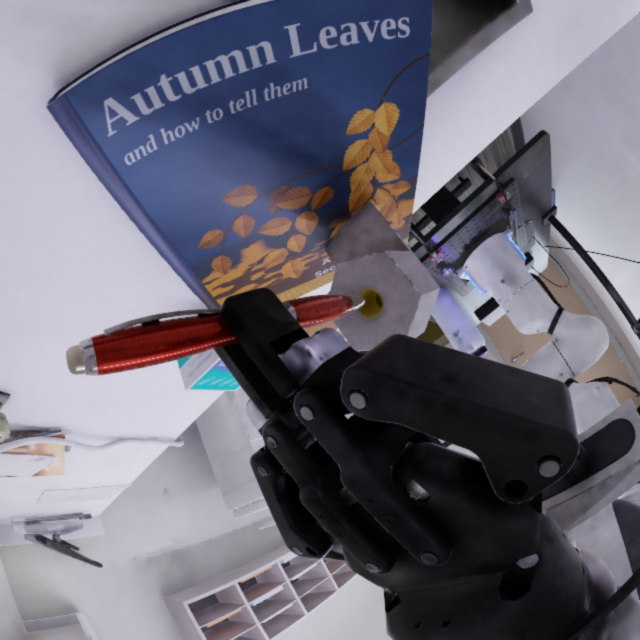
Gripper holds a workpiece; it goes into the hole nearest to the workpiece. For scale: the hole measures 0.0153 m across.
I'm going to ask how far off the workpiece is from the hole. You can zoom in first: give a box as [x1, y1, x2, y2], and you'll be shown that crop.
[300, 250, 410, 360]
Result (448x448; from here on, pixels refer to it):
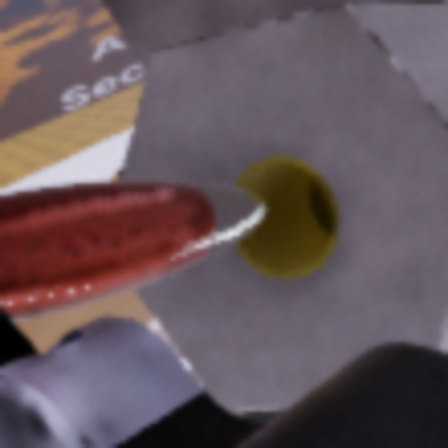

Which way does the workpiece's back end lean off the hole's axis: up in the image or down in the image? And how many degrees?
Up, 3°

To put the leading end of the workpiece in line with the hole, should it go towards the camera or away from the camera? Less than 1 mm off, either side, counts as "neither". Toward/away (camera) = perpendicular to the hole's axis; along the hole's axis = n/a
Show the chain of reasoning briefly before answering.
Leading end at [254, 209], hole at [282, 218]
Gap along the axis ≈ 12.4 mm
Pushed straight in, it lands at [295, 197]
Its miss has a component of 18.6 px towards the camera
Scale that way ≈ 6.51 px/mm
Offset = 18.6 / 6.51 = 2.9 mm
Answer: Away

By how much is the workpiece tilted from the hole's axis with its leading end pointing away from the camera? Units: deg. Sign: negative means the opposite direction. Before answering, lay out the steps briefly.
Leading end at [254, 209]
30 mm back along its center line: [101, 238]
If it were straight, that would be at [129, 246]
The difference has a component of 26.1 px away from the camera
At about 7.53 px/mm, that's 26.1 / 7.53 = 3.5 mm
Its back end leans asin(3.5 / 30) = 7° that way, so its leading end points towards the camera
Answer: -7

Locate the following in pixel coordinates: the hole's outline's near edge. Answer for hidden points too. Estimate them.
[331, 203]

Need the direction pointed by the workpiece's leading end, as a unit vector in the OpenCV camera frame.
[0.67, -0.15, 0.73]

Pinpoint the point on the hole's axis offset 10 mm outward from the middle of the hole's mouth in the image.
[249, 228]
